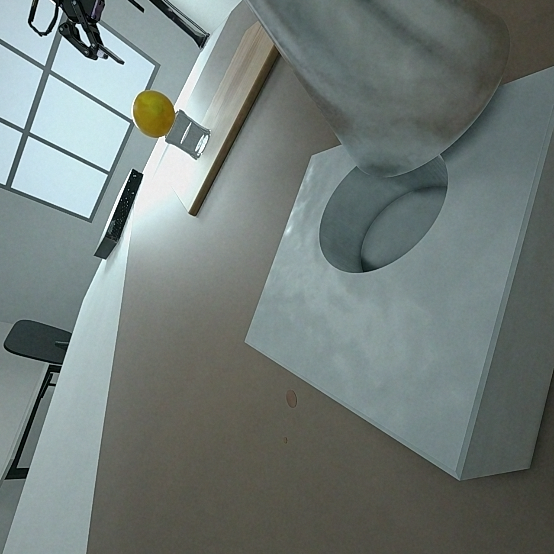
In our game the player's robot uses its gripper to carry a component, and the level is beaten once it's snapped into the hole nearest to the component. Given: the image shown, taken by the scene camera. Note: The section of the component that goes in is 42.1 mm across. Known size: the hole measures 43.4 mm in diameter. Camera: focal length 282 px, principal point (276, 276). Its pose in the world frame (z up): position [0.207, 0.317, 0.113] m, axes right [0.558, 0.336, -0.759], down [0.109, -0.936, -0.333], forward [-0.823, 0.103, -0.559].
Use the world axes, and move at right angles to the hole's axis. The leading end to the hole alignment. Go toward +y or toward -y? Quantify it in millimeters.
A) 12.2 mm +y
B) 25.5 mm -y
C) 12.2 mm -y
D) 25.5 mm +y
B

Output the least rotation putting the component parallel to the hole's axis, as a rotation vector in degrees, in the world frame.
[-6, 2, 0]

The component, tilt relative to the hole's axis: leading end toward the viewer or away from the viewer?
Away

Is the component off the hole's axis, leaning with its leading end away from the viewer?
Yes

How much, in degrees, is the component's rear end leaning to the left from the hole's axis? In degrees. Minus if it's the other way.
+6

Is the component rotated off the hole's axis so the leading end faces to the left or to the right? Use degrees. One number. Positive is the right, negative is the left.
+6

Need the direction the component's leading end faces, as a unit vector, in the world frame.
[0.04, 0.11, -0.99]

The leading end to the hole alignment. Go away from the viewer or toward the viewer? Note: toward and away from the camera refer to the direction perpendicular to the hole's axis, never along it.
Toward

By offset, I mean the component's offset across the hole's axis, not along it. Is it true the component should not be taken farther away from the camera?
Yes
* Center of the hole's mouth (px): (371, 207)
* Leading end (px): (413, 101)
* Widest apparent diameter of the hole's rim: 155 px
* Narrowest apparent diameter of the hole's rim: 98 px
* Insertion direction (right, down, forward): [0.76, 0.33, 0.56]
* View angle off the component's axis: 52 degrees
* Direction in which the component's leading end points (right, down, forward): [0.81, 0.23, 0.53]
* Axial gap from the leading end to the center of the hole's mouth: 9.2 mm
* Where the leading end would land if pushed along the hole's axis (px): (429, 123)
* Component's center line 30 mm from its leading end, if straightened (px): (344, 5)
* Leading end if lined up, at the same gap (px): (353, 192)
